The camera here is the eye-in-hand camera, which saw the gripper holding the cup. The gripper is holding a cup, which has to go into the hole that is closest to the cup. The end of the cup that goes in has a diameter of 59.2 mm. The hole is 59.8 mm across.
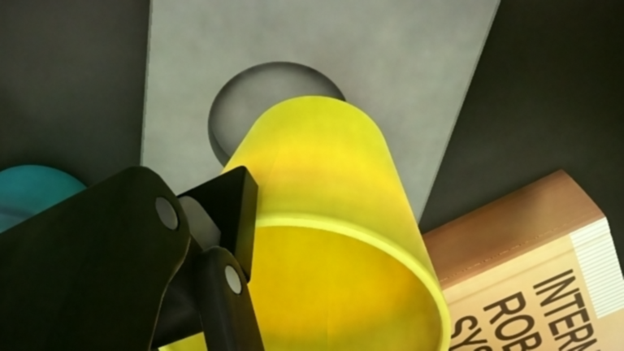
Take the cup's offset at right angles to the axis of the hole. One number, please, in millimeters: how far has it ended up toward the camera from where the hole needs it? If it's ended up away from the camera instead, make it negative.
-5.3 mm
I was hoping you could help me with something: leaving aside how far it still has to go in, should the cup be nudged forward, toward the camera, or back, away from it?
forward
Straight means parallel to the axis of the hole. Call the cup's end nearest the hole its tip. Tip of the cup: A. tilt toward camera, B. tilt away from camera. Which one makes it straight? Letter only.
B
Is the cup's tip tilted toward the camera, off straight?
Yes.
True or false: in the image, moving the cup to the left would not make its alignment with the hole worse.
True
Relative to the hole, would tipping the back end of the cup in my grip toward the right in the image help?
Yes
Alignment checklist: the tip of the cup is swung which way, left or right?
right
